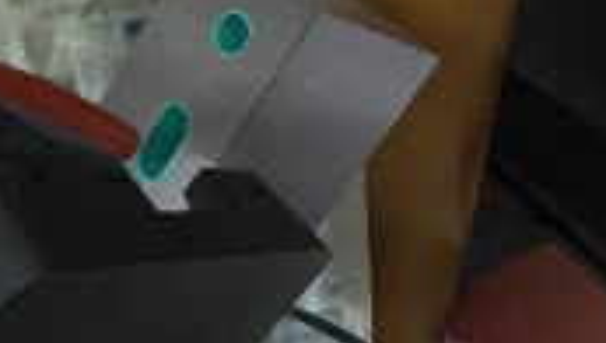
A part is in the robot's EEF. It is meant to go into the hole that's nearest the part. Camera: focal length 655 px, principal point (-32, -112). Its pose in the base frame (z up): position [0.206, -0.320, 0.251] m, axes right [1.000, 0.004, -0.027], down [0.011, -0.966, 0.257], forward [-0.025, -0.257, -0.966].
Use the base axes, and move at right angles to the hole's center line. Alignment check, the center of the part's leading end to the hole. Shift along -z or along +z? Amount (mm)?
0 mm
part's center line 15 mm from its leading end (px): (97, 135)
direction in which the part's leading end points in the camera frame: [0.85, 0.37, 0.38]
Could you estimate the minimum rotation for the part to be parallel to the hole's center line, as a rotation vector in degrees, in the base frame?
[1, 0, 2]
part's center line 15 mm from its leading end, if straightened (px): (96, 138)
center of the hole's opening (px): (162, 142)
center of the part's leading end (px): (136, 147)
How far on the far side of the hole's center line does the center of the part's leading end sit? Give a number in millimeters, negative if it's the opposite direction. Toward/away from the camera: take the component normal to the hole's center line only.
2
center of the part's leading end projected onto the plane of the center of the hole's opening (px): (156, 152)
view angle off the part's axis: 48°
